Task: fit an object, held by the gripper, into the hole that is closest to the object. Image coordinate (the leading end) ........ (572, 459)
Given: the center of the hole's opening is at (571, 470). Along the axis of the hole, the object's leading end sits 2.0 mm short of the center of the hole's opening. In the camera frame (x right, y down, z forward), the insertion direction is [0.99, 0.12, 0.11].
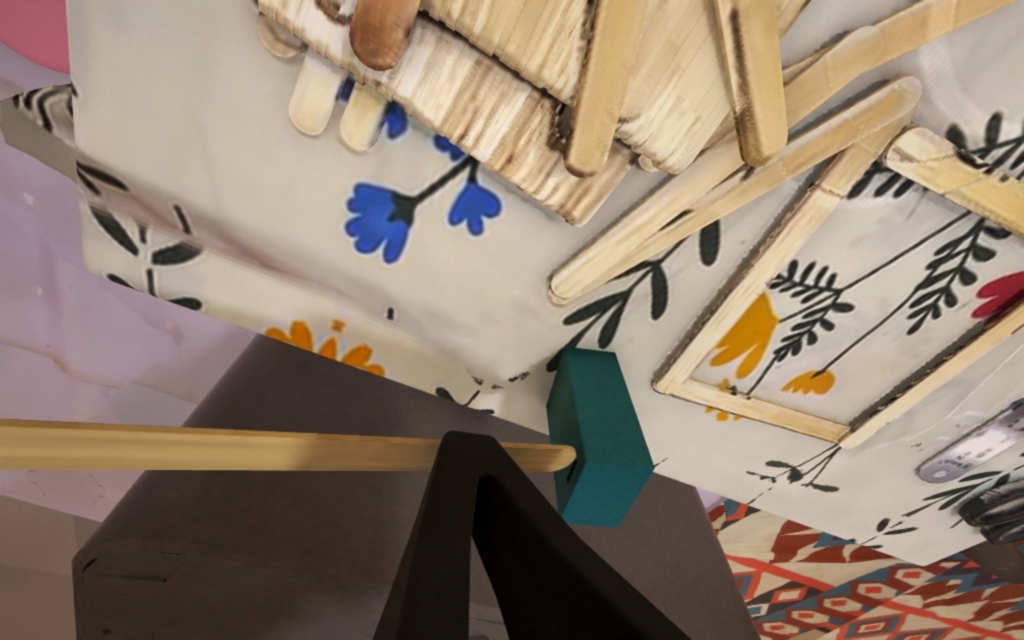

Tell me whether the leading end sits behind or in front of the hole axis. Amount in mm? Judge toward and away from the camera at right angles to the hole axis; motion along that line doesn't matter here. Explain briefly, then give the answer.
Leading end at (572, 459), hole at (571, 470)
Gap along the axis ≈ 2.0 mm
Pushed straight in, it lands at (578, 459)
Its miss has a component of 6.2 px toward the viewer
Scale that way ≈ 0.88 px/mm
Offset = 6.2 / 0.88 = 7.0 mm
=> 7.0 mm in front
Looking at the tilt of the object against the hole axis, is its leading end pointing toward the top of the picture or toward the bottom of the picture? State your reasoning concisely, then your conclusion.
Leading end at (572, 459)
50 mm back along its center line: (425, 455)
If it were straight, that would be at (415, 445)
The difference has a component of 9.5 px toward the bottom of the picture
At about 3.73 px/mm, that's 9.5 / 3.73 = 2.5 mm
Its back end leans asin(2.5 / 50) = 3° that way, so its leading end points toward the top of the picture
=> Up
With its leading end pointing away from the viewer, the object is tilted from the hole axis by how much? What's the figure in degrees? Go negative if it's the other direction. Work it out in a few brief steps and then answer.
If it were straight, the object would be seen about 74° from end-on
It's seen about 49° from end-on
Its back end leans 74 - 49 = 25° toward the viewer, so its leading end points away from the viewer
=> +25
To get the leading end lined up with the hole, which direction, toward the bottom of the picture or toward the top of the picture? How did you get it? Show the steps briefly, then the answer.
Leading end at (572, 459), hole at (571, 470)
Gap along the axis ≈ 2.0 mm
Pushed straight in, it lands at (578, 459)
Its miss has a component of 11.7 px toward the top of the picture
Scale that way ≈ 3.22 px/mm
Offset = 11.7 / 3.22 = 3.6 mm
=> Down
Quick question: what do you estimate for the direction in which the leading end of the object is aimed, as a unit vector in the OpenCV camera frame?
[0.84, 0.19, 0.51]
